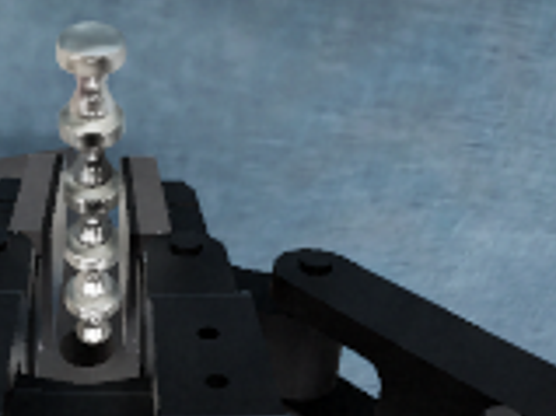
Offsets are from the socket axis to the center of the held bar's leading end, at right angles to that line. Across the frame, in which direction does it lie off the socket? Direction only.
right
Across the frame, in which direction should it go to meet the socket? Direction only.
left
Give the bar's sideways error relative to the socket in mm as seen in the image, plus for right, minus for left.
+1.6 mm
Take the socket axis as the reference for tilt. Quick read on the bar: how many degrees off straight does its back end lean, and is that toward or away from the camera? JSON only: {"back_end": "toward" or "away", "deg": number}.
{"back_end": "toward", "deg": 6}
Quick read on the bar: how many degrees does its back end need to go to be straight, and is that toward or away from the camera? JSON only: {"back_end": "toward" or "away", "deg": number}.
{"back_end": "away", "deg": 6}
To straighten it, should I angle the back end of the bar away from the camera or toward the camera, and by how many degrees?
Away from the camera, 6 degrees
